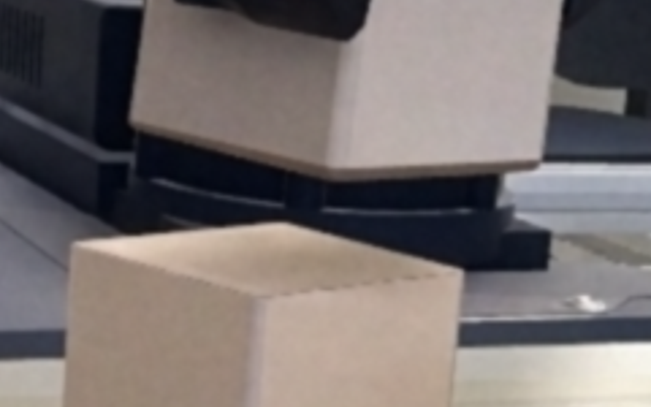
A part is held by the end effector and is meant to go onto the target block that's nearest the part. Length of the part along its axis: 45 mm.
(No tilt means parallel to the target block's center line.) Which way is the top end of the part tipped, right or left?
It's tipped right.
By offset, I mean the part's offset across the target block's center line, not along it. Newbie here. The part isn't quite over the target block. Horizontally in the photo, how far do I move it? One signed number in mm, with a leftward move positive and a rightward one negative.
+5.6 mm
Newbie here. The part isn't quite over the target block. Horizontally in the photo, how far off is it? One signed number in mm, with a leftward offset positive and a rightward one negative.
-5.6 mm
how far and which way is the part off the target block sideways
5.6 mm right
